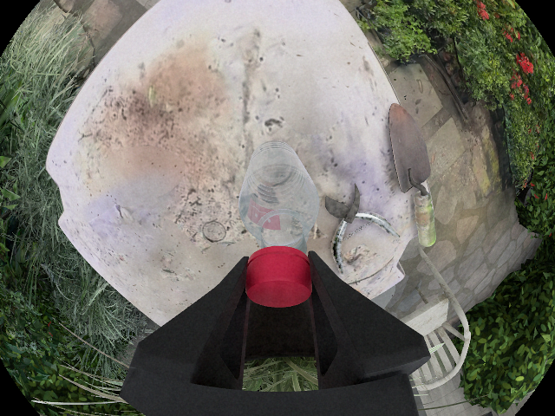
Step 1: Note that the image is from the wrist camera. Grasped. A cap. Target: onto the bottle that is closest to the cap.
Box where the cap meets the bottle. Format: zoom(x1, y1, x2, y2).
zoom(210, 190, 340, 320)
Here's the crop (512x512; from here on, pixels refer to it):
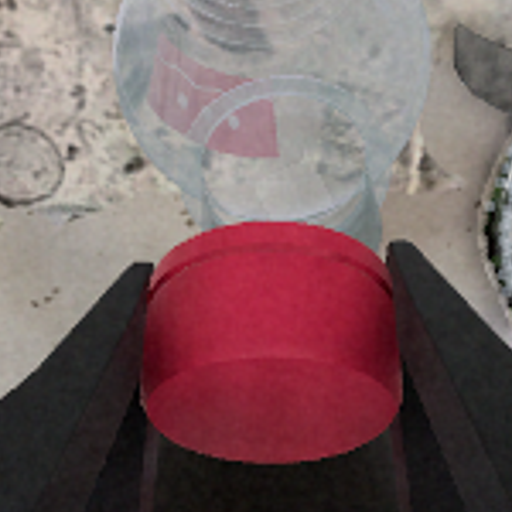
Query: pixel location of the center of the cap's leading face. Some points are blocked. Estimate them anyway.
(271, 295)
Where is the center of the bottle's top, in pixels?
(292, 238)
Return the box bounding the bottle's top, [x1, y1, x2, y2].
[202, 162, 381, 305]
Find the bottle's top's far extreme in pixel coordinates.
(297, 305)
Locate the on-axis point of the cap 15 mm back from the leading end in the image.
(271, 396)
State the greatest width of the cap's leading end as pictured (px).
243 px
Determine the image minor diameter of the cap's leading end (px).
135 px
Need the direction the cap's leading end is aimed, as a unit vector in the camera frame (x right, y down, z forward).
[0.01, -0.66, 0.75]
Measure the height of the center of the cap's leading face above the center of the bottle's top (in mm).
8.9 mm
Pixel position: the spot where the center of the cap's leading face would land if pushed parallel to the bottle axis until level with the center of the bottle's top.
(268, 253)
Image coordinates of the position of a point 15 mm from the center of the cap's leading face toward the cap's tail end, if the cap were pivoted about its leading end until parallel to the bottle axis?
(277, 377)
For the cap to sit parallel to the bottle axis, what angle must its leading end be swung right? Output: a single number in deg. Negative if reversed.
-4
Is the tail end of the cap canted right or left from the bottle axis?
Left
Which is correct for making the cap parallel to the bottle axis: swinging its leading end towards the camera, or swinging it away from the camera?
Away
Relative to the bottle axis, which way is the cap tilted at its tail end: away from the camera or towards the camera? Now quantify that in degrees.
Away, 15°
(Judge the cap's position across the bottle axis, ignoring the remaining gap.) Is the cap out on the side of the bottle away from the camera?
Yes
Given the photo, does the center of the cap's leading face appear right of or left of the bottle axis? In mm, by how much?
Left, 3.5 mm
